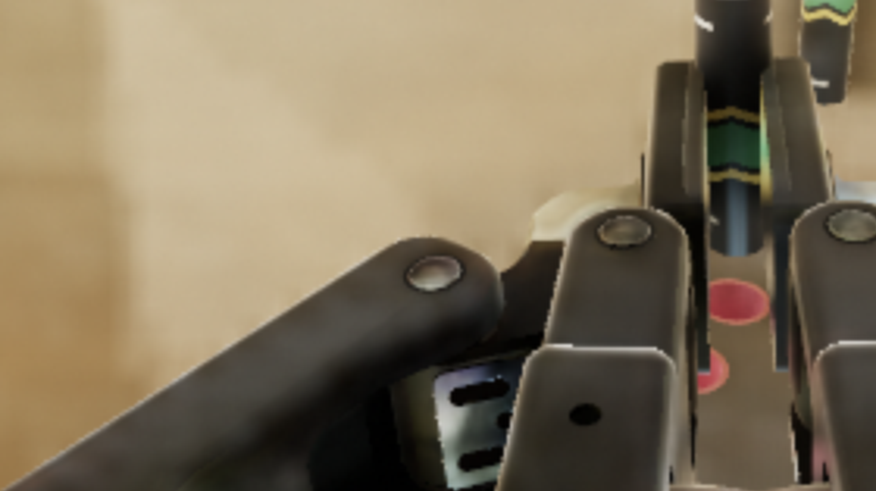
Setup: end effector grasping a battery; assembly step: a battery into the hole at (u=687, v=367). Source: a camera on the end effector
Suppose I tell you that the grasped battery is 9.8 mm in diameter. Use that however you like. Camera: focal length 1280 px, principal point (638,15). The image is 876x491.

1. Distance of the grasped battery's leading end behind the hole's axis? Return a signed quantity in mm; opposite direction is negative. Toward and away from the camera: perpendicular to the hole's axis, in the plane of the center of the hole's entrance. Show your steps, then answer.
Leading end at (736,242), hole at (687,367)
Gap along the axis ≈ 26.0 mm
Pushed straight in, it lands at (724,394)
Its miss has a component of 23.5 px toward the viewer
Scale that way ≈ 4.3 px/mm
Offset = 23.5 / 4.3 = 5.5 mm
=> -5.5
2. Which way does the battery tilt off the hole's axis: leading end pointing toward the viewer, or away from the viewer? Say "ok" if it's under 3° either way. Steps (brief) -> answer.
If it were straight, the battery would be seen about 58° from end-on
It's seen about 47° from end-on
Its back end leans 58 - 47 = 11° toward the viewer, so its leading end points away from the viewer
=> away
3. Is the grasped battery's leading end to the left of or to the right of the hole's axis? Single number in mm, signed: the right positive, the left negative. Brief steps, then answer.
Leading end at (736,242), hole at (687,367)
Gap along the axis ≈ 26.0 mm
Pushed straight in, it lands at (724,394)
Its miss has a component of 38.6 px to the right
Scale that way ≈ 6.75 px/mm
Offset = 38.6 / 6.75 = 5.7 mm
=> 5.7
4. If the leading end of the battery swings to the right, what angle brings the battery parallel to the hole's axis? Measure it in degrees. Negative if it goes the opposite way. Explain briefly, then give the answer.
Leading end at (736,242)
30 mm back along its center line: (733,65)
If it were straight, that would be at (753,44)
The difference has a component of 18.2 px to the left
At about 7.84 px/mm, that's 18.2 / 7.84 = 2.3 mm
Its back end leans asin(2.3 / 30) = 4° that way, so its leading end points to the right
=> -4
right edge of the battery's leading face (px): (767,243)
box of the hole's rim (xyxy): [652, 345, 722, 390]
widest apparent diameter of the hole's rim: 70 px
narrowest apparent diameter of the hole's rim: 44 px
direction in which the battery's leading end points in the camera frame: [0.05, 0.84, 0.54]
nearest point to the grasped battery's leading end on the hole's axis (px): (697,218)
